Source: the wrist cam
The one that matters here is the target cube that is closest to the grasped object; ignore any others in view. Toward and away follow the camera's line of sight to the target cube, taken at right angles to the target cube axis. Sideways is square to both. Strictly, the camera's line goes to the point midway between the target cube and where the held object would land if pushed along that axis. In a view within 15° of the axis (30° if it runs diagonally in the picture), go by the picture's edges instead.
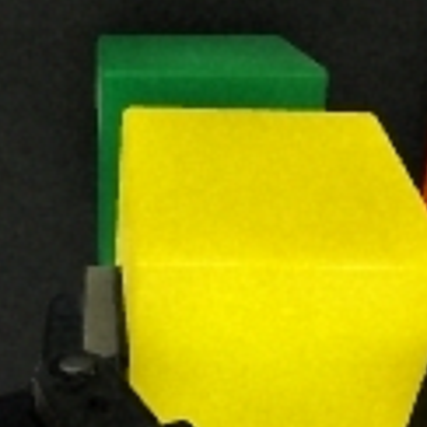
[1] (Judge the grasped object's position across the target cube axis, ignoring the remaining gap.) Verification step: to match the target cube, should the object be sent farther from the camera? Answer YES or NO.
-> NO
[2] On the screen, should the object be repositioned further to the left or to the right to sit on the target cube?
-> It should be repositioned further to the left.
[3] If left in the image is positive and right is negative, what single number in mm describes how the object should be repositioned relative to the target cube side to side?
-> +2.0 mm
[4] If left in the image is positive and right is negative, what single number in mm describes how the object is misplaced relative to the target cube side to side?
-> -2.0 mm
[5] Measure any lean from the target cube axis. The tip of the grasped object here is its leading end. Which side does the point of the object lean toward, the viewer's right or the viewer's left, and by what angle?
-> The viewer's right, 7°
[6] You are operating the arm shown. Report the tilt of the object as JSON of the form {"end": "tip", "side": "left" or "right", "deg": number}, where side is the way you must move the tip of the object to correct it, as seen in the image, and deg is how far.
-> {"end": "tip", "side": "left", "deg": 7}
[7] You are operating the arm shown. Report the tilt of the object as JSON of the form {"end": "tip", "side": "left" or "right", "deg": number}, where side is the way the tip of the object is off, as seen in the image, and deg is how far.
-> {"end": "tip", "side": "right", "deg": 7}
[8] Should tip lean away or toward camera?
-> away
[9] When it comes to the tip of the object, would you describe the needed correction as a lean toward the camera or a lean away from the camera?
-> Away
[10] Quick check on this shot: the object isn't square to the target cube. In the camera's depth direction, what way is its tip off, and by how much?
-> Toward the camera, 13°
